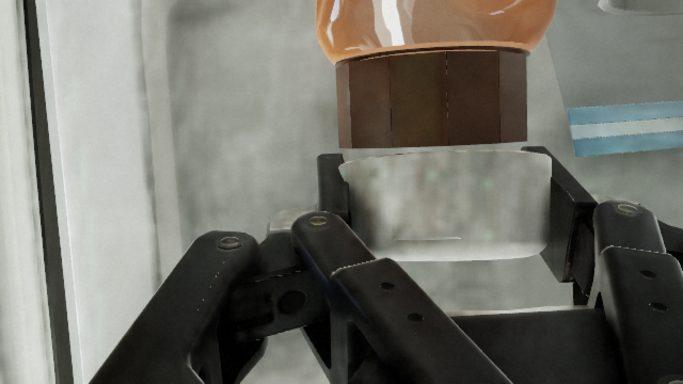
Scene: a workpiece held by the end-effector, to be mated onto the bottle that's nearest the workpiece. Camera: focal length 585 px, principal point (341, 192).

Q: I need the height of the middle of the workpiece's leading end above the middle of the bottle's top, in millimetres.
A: 5.1 mm

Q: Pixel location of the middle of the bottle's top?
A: (431, 144)

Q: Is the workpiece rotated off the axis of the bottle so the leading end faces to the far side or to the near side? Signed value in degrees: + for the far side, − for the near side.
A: 10

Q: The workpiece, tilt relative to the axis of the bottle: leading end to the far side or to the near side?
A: far side

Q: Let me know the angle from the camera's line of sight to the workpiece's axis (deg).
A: 84°

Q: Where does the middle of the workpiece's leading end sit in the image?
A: (441, 163)

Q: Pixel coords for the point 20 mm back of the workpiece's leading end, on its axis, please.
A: (444, 240)

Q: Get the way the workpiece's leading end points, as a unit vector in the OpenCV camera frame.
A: [-0.02, -1.00, 0.06]

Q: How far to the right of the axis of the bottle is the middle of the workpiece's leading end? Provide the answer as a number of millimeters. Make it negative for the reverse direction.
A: 2.5
